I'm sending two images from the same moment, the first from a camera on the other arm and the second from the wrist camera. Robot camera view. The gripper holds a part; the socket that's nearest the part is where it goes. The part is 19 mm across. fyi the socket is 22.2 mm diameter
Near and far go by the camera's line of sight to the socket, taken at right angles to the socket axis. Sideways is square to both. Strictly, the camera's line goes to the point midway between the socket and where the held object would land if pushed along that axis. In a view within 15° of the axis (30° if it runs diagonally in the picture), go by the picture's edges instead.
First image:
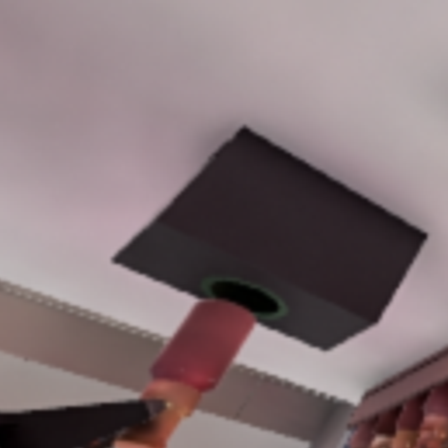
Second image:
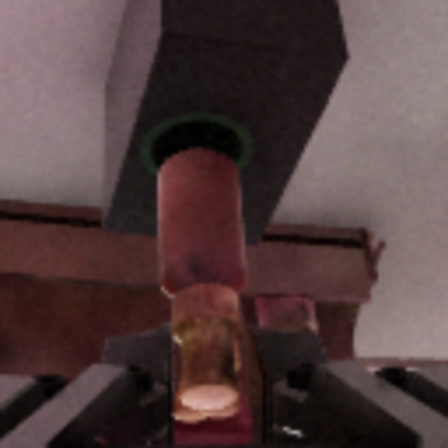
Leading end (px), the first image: (227, 310)
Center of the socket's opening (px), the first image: (245, 298)
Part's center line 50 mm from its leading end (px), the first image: (148, 428)
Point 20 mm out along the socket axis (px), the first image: (214, 339)
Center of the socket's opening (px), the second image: (196, 151)
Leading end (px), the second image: (197, 169)
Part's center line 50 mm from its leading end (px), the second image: (209, 363)
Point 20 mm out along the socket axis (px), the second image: (200, 218)
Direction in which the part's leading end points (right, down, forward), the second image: [-0.04, -0.78, 0.62]
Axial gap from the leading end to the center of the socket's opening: 7.3 mm
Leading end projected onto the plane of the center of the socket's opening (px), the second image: (196, 145)
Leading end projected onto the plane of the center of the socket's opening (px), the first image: (239, 296)
